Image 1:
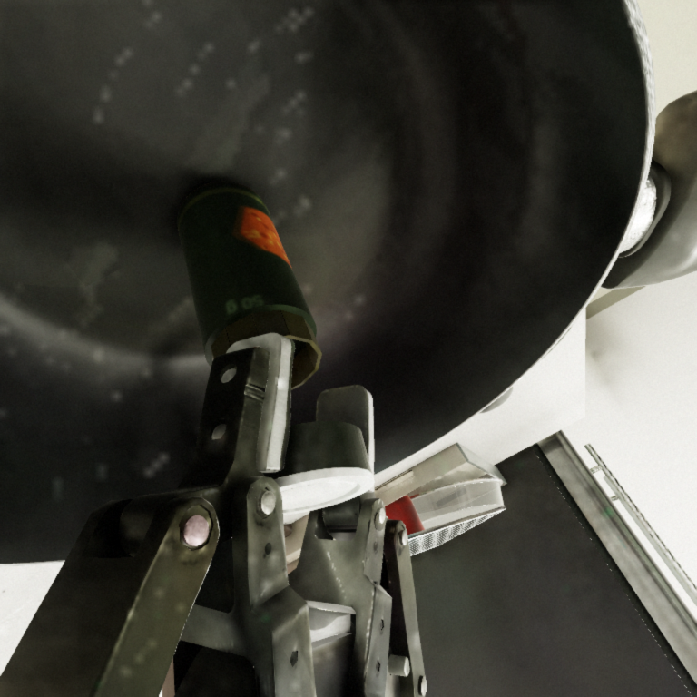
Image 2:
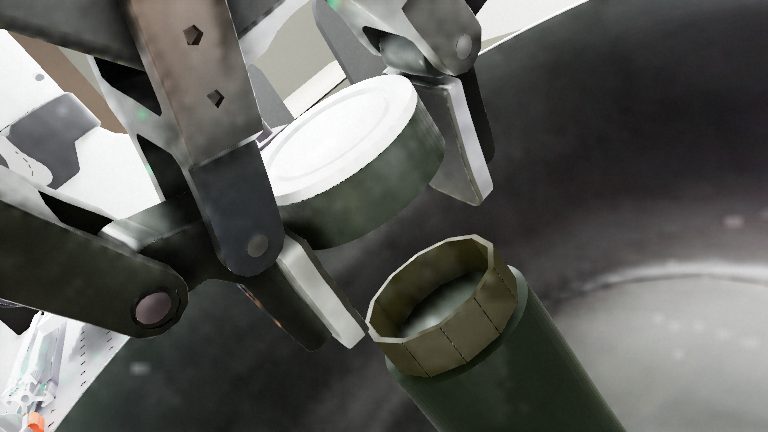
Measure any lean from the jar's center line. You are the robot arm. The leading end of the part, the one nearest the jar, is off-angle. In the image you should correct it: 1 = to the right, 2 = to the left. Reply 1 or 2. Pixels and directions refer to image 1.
2
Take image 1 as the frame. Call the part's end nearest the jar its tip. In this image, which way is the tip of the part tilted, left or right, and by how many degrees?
Right, 7 degrees
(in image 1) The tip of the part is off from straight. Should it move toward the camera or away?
away
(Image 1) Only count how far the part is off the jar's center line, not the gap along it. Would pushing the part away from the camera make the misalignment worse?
Yes
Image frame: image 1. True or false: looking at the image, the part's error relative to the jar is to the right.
True
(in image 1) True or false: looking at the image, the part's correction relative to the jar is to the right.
False
